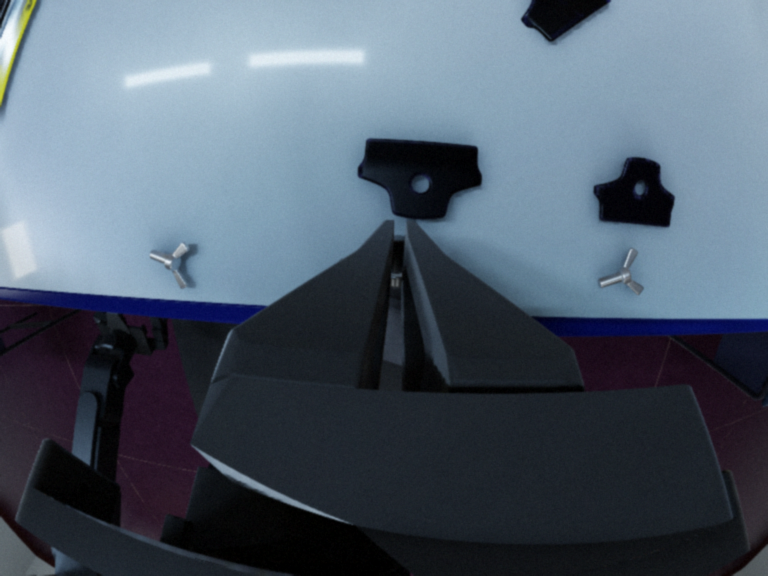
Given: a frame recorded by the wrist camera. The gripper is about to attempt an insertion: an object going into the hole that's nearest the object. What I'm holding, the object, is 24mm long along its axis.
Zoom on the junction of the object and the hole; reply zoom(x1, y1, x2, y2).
zoom(300, 150, 490, 340)
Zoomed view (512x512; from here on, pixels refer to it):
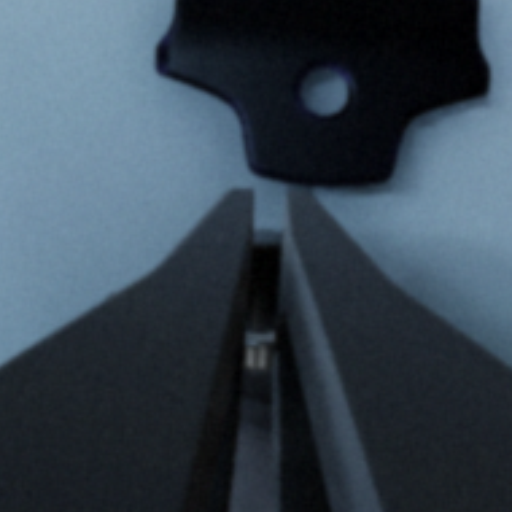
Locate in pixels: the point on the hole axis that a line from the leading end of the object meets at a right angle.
(303, 388)
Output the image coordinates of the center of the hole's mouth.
(303, 392)
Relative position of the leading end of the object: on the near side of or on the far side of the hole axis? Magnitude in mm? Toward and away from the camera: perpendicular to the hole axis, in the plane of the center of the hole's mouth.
3.9 mm to the near side
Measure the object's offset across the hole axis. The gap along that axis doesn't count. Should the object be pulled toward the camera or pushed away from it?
pushed
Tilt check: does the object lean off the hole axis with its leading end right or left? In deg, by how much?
0°
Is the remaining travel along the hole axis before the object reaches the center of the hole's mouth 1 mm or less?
Yes
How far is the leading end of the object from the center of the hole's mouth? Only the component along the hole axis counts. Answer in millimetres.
0.7 mm
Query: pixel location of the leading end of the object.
(253, 403)
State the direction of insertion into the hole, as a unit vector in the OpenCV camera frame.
[-0.03, 0.79, 0.61]
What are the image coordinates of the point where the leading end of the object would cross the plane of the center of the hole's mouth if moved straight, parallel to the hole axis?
(253, 407)
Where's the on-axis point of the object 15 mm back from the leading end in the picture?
(261, 302)
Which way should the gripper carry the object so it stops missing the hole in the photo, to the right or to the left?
It should carry it to the right.
